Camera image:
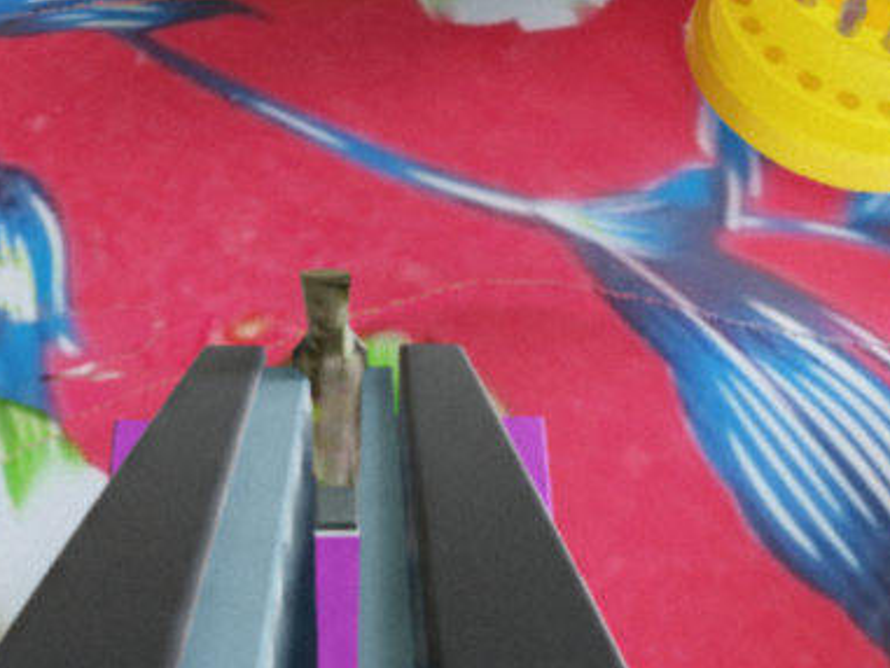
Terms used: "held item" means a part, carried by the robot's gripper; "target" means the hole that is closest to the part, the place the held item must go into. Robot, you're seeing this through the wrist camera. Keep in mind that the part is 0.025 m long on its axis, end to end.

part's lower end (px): (336, 465)
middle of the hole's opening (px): (335, 498)
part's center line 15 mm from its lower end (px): (330, 364)
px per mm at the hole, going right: 10.8
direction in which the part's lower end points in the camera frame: [0.02, 0.49, 0.87]
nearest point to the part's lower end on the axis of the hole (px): (332, 415)
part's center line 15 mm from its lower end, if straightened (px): (333, 370)
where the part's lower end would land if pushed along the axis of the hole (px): (339, 541)
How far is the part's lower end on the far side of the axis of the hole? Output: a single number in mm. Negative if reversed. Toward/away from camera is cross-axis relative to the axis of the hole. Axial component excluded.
-4.2
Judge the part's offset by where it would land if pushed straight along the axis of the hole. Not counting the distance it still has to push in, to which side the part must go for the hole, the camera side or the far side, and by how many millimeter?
To the far side, 4.2 mm.
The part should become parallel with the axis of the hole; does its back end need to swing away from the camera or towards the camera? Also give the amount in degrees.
2° towards
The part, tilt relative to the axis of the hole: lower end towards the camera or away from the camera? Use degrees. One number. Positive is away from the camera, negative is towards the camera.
-2
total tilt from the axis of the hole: 2°
